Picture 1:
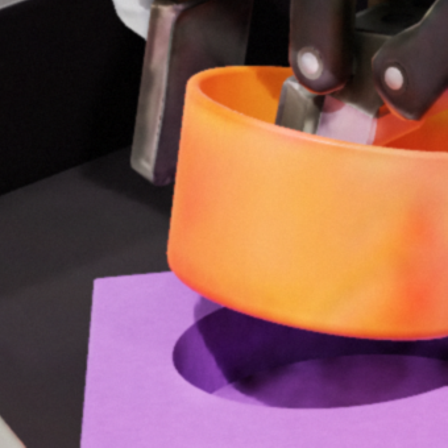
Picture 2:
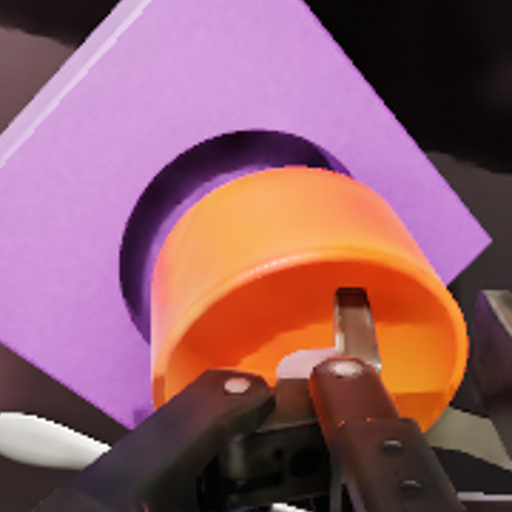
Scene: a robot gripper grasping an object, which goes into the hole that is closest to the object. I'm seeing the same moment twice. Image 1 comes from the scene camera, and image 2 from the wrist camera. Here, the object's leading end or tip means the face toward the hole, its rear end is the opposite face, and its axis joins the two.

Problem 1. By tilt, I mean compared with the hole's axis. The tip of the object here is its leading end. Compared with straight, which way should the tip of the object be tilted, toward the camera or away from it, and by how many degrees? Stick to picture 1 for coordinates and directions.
Away from the camera, 6°
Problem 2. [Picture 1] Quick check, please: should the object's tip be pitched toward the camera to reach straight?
No
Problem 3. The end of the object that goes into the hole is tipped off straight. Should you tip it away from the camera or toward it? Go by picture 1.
away
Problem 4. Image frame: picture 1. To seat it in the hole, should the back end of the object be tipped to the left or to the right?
left
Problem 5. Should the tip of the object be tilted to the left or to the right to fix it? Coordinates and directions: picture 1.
The tip should be tilted to the right.
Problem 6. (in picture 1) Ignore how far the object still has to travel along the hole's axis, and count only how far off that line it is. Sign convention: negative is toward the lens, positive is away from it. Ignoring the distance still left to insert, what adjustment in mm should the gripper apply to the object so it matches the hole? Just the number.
-4
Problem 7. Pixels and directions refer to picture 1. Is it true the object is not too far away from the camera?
No
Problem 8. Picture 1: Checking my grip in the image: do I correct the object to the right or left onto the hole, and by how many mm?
Right, 2 mm
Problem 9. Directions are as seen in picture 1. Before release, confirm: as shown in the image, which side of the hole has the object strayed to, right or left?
Left
